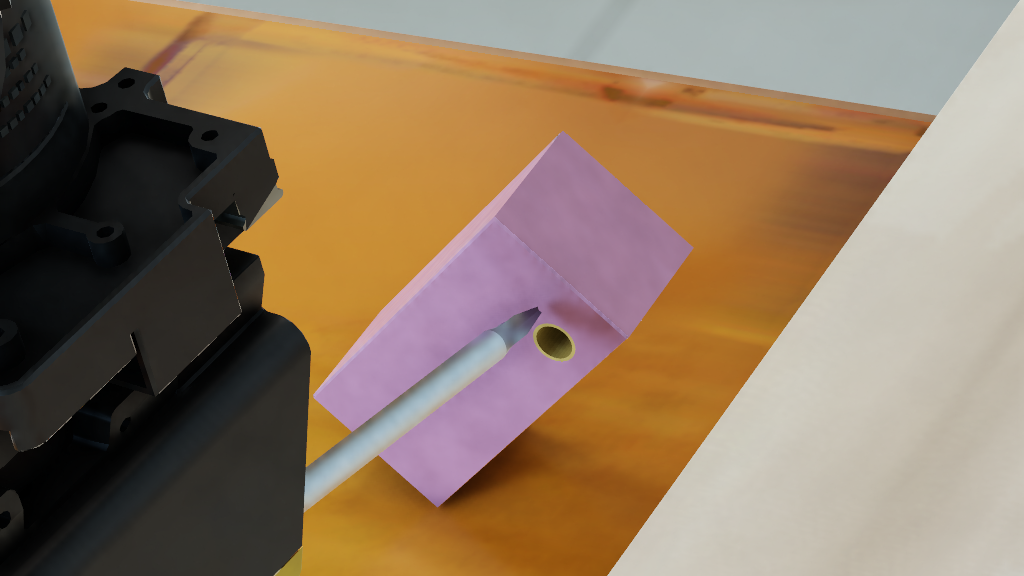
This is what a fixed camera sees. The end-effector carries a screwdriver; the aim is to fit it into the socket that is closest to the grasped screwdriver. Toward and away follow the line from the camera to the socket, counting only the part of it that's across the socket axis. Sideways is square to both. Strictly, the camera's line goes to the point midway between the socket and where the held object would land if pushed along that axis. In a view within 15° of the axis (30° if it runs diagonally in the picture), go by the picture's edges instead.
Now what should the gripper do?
Swing the screwdriver's tail end 11° right, pivoting on its leading end. Move the screwdriver 6 mm right and 6 mm to the far side. Then slide it straight in.
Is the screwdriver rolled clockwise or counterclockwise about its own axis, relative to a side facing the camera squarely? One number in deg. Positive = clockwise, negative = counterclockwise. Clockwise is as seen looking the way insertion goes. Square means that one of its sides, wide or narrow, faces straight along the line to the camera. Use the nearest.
4
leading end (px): [537, 310]
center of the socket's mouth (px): [554, 342]
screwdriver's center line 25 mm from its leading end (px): [451, 377]
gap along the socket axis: 2 mm
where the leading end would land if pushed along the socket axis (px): [543, 303]
